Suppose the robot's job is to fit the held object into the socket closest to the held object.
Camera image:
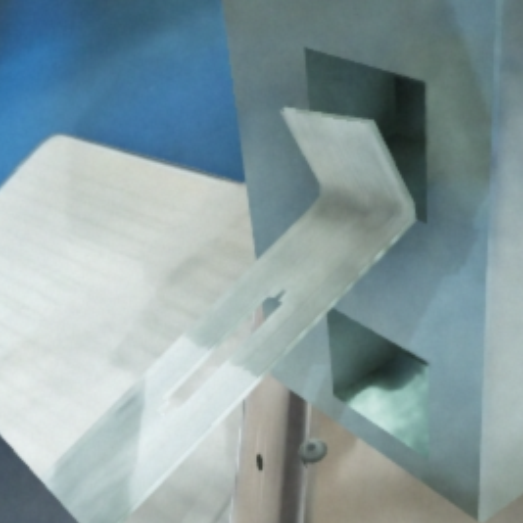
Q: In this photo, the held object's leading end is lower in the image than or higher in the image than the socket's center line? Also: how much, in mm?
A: 2 mm lower
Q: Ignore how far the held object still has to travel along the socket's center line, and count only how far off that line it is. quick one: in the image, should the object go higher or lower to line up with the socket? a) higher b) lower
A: a
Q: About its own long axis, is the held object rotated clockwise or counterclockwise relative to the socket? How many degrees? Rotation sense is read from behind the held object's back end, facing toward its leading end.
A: 9 degrees counterclockwise
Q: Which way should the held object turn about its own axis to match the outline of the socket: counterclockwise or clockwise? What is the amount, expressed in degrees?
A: 9 degrees clockwise
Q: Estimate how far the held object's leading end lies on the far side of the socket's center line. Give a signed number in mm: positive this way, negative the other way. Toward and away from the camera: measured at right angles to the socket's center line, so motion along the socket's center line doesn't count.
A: -4
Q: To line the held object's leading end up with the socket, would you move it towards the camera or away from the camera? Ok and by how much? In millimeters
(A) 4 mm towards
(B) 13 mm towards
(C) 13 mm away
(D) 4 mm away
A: D
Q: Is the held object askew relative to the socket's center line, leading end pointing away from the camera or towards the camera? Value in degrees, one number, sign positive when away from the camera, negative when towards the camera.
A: -8
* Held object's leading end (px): (349, 160)
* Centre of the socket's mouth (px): (364, 133)
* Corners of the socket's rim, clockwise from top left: (304, 47), (425, 82), (426, 223), (314, 175)
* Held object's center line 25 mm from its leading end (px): (233, 275)
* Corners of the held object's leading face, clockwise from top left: (282, 106), (373, 120), (421, 216), (330, 193)
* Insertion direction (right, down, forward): [0.84, -0.45, 0.30]
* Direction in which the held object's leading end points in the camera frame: [0.71, -0.69, 0.16]
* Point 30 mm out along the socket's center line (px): (208, 215)
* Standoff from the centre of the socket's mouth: 7 mm
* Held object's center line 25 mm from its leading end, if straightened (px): (215, 232)
